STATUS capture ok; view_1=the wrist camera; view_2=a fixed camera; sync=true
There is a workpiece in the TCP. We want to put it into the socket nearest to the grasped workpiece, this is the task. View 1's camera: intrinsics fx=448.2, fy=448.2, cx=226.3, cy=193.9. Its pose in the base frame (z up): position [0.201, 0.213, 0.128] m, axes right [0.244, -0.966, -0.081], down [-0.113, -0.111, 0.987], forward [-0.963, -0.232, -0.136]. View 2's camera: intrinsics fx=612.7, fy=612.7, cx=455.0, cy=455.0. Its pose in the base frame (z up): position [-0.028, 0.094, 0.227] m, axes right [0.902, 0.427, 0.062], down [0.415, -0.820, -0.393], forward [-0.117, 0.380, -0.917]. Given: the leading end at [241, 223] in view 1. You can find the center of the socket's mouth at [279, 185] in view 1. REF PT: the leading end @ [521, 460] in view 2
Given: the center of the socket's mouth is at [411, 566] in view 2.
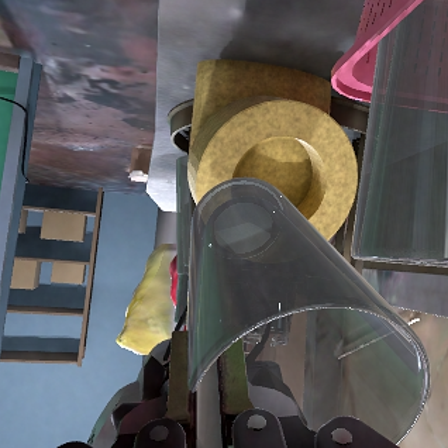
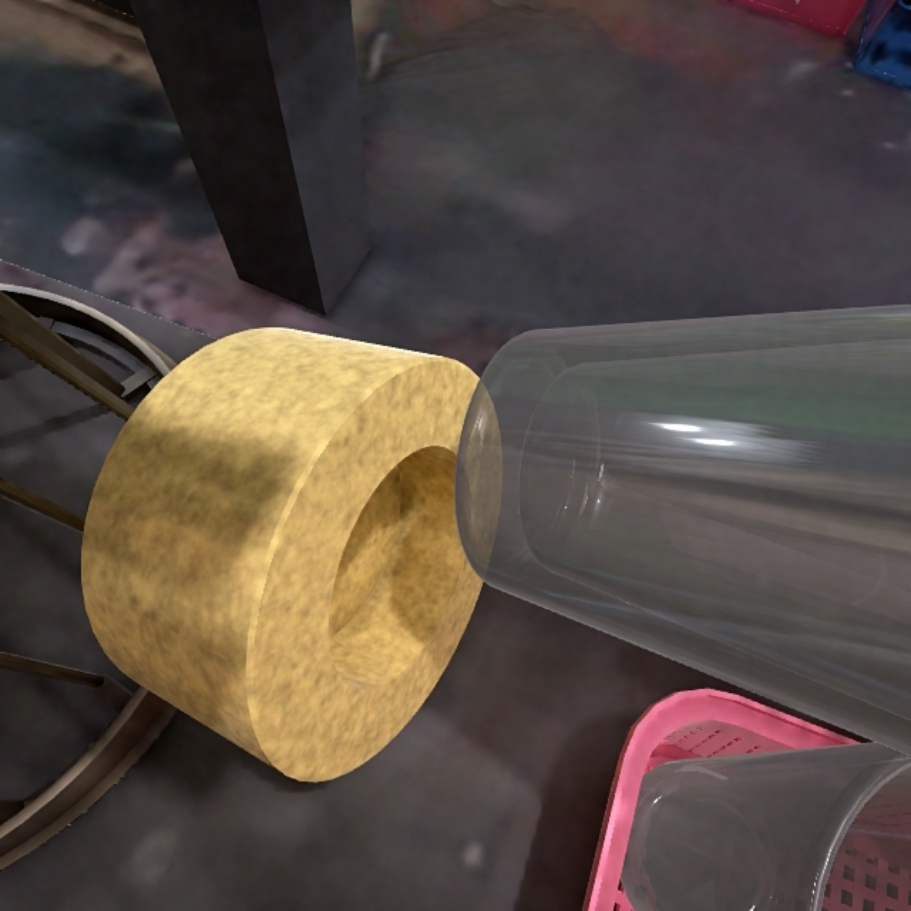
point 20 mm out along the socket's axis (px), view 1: [290, 194]
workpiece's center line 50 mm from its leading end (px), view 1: [260, 274]
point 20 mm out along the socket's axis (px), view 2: [487, 594]
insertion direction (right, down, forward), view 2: [-0.86, -0.23, 0.45]
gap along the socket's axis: 22 mm
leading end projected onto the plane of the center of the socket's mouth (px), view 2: [433, 437]
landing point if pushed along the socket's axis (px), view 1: [233, 210]

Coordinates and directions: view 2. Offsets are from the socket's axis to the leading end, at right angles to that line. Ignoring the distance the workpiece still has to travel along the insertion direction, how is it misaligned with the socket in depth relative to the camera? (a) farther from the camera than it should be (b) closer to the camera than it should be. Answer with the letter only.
b

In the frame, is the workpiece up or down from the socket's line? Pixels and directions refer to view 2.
It's up from the line in the frame.

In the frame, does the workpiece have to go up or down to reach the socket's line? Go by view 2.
It has to go down in the frame.

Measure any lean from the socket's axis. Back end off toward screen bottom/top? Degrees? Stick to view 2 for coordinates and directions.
Toward screen top, 3.9°

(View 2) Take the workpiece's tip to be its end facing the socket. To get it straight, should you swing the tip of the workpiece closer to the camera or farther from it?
closer

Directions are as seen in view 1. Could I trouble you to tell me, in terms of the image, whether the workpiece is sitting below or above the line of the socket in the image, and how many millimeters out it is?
Below, 14 mm
